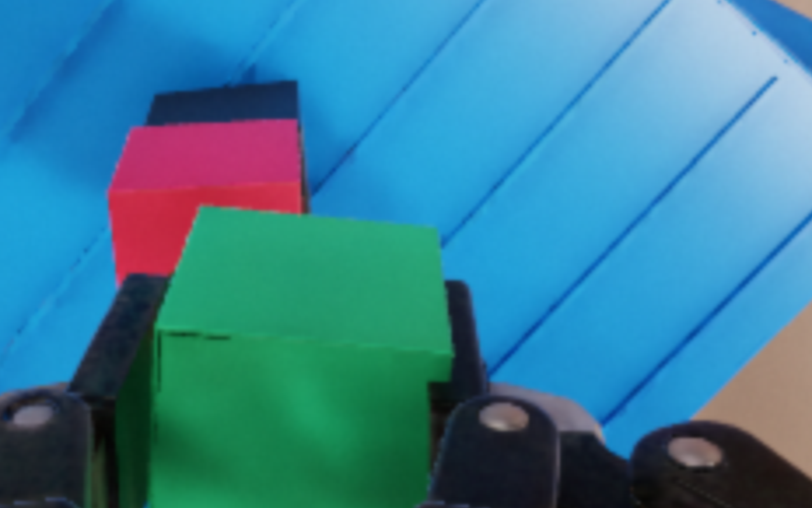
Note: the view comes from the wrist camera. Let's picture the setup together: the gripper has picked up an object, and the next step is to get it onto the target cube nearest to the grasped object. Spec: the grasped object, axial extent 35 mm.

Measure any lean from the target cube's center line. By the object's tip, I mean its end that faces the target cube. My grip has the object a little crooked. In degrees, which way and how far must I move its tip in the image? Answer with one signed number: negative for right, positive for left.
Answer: 5°
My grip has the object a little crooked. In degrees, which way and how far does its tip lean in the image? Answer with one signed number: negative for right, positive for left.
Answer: -5°
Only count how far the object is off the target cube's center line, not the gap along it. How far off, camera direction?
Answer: 11.8 mm too close to the camera.
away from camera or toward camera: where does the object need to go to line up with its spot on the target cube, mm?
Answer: away from camera, 11.8 mm
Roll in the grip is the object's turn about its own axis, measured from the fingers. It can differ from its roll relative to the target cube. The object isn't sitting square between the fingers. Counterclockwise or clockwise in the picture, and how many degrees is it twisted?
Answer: Clockwise, 7°
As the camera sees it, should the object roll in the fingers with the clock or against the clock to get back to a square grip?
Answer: against the clock
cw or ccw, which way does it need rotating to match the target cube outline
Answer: ccw
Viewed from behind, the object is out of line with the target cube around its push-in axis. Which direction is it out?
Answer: Clockwise
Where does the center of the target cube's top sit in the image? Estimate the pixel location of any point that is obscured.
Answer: (210, 273)
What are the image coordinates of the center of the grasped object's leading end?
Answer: (309, 320)
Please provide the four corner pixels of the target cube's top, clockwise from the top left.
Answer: (105, 191), (301, 180), (310, 351), (124, 363)
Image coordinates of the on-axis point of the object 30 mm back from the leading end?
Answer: (295, 441)
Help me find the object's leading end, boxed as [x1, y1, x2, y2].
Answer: [189, 203, 438, 430]
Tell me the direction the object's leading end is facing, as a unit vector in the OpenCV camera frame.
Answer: [0.04, -0.30, 0.95]
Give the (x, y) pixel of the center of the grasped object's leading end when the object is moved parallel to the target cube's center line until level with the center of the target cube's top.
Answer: (303, 218)
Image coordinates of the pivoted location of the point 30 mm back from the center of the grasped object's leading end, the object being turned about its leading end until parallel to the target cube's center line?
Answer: (317, 440)
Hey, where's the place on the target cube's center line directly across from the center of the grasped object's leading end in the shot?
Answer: (197, 386)
